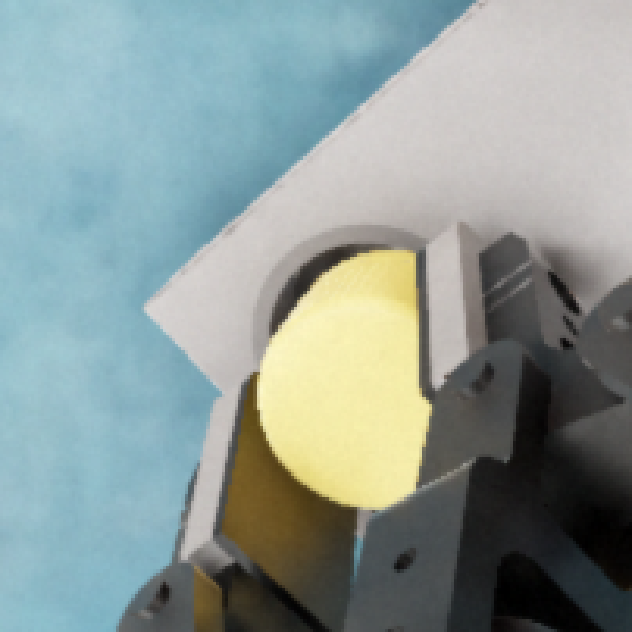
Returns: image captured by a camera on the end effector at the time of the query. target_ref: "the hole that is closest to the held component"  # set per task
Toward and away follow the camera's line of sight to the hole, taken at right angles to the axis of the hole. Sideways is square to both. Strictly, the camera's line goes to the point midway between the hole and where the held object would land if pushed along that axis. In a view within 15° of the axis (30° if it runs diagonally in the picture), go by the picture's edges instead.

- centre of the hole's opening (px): (375, 348)
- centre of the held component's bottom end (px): (396, 355)
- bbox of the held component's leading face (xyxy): [291, 250, 503, 456]
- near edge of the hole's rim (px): (426, 259)
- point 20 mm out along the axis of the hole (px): (339, 407)
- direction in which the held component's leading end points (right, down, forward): [0.17, -0.36, 0.92]
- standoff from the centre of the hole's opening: 3.0 mm
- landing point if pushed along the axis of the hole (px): (400, 347)

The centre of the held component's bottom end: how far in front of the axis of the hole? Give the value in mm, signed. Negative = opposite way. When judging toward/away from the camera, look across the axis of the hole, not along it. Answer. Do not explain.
+2.0

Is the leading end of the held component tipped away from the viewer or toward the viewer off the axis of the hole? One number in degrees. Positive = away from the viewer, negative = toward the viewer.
+4

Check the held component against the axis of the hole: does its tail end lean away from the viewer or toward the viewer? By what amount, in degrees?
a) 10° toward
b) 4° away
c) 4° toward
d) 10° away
c
